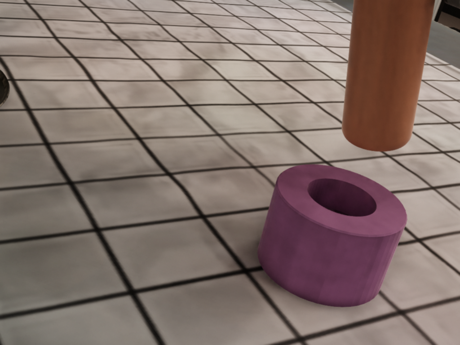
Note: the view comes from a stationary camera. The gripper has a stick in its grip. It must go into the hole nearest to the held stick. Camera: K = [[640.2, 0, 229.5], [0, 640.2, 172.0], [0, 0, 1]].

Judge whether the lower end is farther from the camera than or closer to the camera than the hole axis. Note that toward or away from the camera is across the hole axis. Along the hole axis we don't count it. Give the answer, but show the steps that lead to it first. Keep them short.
Lower end at [375, 134], hole at [341, 196]
Gap along the axis ≈ 25.9 mm
Pushed straight in, it lands at [355, 192]
Its miss has a component of 8.2 px farther from the camera
Scale that way ≈ 1.13 px/mm
Offset = 8.2 / 1.13 = 7.3 mm
So: farther
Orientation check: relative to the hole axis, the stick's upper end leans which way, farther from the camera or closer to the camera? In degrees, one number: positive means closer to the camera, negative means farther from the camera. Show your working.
If it were straight, the stick would be seen about 69° from end-on
It's seen about 58° from end-on
Its upper end leans 69 - 58 = 11° closer to the camera, so its lower end points farther from the camera
So: 11
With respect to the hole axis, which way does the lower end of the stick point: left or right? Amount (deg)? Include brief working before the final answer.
Lower end at [375, 134]
50 mm back along its center line: [393, 7]
If it were straight, that would be at [420, 4]
The difference has a component of 24.3 px left
At about 3.01 px/mm, that's 24.3 / 3.01 = 8.1 mm
Its upper end leans asin(8.1 / 50) = 9° that way, so its lower end points right
So: right, 9°
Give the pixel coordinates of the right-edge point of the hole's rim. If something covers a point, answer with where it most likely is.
[376, 208]
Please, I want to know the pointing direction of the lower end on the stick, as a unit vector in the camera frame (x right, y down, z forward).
[0.02, 0.81, 0.59]
